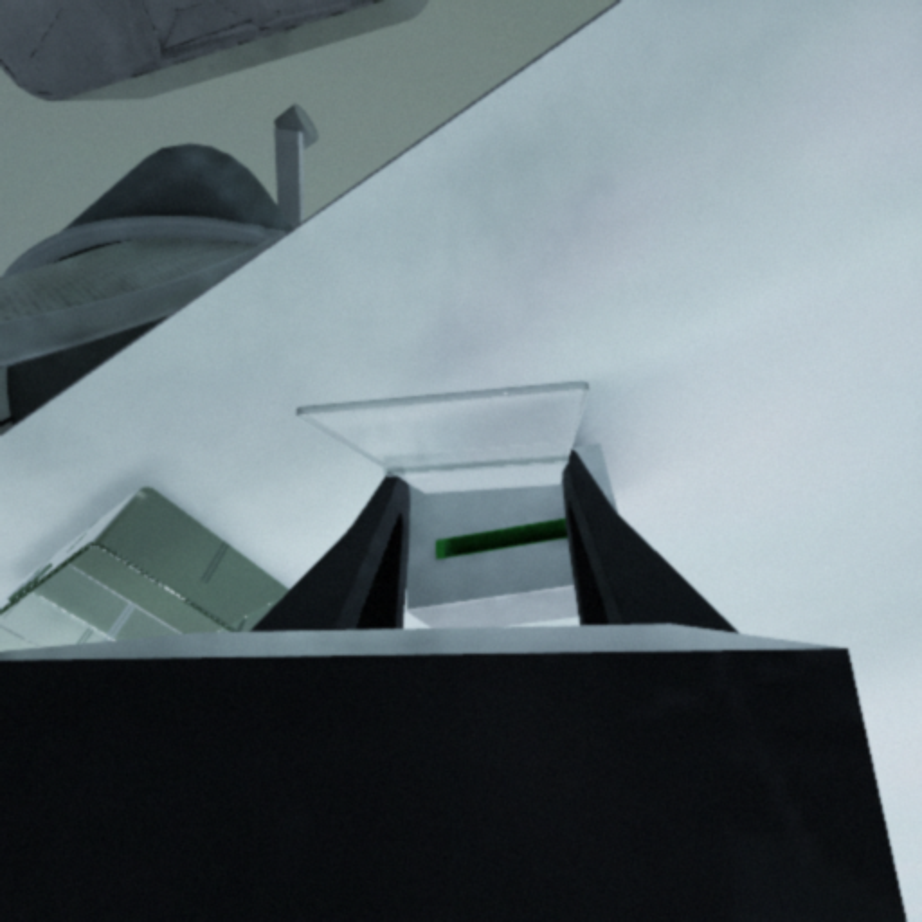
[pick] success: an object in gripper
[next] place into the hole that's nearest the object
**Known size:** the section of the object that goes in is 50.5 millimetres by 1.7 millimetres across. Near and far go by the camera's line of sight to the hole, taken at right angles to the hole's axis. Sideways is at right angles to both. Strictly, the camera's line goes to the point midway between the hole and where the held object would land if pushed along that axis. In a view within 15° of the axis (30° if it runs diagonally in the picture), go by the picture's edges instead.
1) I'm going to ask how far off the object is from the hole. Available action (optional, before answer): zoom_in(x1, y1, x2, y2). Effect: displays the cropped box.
zoom_in(170, 20, 710, 560)
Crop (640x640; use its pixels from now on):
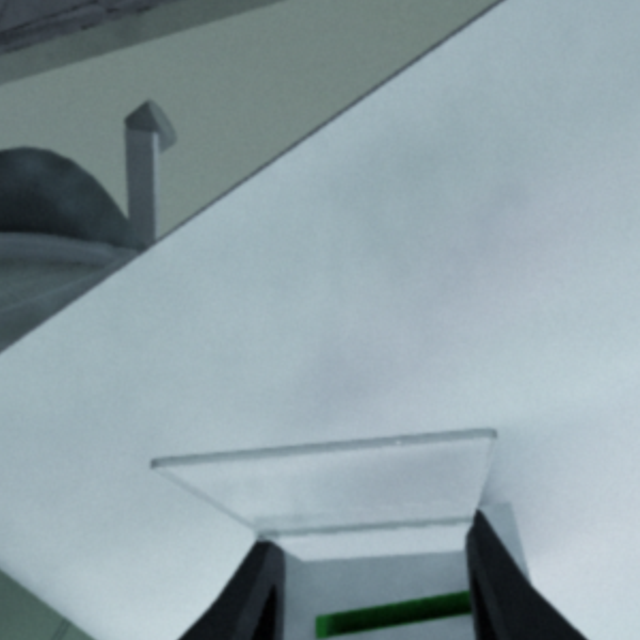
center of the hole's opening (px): (405, 612)
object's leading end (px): (381, 553)
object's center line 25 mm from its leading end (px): (373, 541)
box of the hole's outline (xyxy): [325, 588, 491, 636]
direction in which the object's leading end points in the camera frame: [0.15, 0.19, 0.97]
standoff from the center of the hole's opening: 25.0 mm
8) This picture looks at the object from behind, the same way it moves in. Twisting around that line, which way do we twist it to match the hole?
Counterclockwise.
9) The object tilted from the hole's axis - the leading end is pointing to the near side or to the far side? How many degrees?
far side, 19.8 degrees
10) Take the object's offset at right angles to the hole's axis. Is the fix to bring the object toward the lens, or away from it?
Toward the lens, 10.9 mm.
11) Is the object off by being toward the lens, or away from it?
Away from the lens, 10.9 mm.
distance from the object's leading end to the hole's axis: 11.0 mm
